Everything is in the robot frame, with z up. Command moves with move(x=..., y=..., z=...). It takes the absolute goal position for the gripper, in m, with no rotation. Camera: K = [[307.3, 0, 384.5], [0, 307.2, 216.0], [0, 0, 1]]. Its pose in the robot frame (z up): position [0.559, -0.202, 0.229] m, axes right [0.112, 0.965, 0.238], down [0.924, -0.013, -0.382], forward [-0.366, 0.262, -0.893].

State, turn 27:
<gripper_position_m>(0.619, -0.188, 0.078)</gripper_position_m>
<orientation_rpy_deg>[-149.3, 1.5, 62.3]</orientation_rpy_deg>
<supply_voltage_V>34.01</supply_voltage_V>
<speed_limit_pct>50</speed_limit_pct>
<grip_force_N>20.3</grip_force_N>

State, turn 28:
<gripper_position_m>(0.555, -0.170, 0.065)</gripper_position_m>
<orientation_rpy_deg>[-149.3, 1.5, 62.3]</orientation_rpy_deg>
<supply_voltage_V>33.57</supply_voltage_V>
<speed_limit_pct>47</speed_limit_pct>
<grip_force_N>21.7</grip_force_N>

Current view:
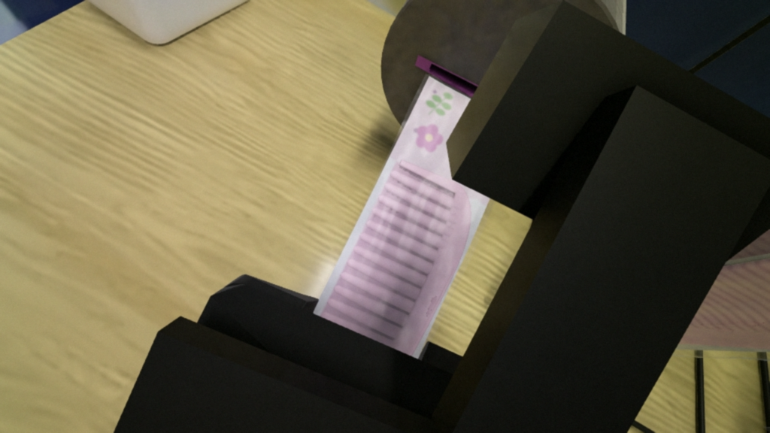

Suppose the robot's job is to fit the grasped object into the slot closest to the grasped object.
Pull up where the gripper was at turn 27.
(0.619, -0.188, 0.078)
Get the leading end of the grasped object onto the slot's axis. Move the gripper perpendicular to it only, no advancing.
move(x=0.556, y=-0.169, z=0.065)
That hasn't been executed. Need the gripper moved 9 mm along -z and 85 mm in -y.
move(x=0.555, y=-0.255, z=0.056)
